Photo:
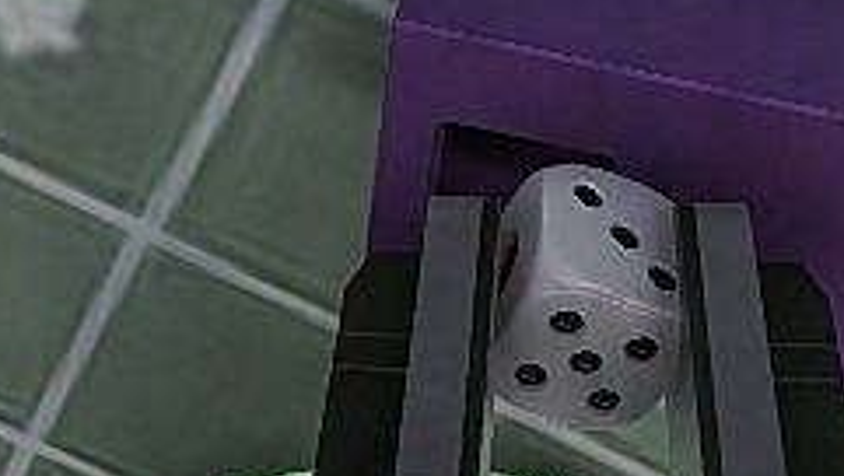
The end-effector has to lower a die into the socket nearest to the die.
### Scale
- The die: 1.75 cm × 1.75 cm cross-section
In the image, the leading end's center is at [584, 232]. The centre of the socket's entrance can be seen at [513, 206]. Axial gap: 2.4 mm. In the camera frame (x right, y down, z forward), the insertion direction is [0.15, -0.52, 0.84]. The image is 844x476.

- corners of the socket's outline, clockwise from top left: [435, 119], [616, 157], [587, 290], [416, 252]
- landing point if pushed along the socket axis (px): [587, 216]
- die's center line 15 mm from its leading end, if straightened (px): [562, 341]
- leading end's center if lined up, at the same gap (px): [509, 222]
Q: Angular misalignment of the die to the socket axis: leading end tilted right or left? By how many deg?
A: left, 8°
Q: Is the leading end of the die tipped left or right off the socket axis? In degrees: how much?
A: left, 8°
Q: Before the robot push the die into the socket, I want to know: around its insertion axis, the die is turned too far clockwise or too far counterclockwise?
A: Too far clockwise
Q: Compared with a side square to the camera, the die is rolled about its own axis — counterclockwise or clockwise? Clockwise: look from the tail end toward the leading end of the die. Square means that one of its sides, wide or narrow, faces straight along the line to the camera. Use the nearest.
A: clockwise
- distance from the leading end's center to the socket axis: 7.5 mm
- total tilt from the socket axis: 8°
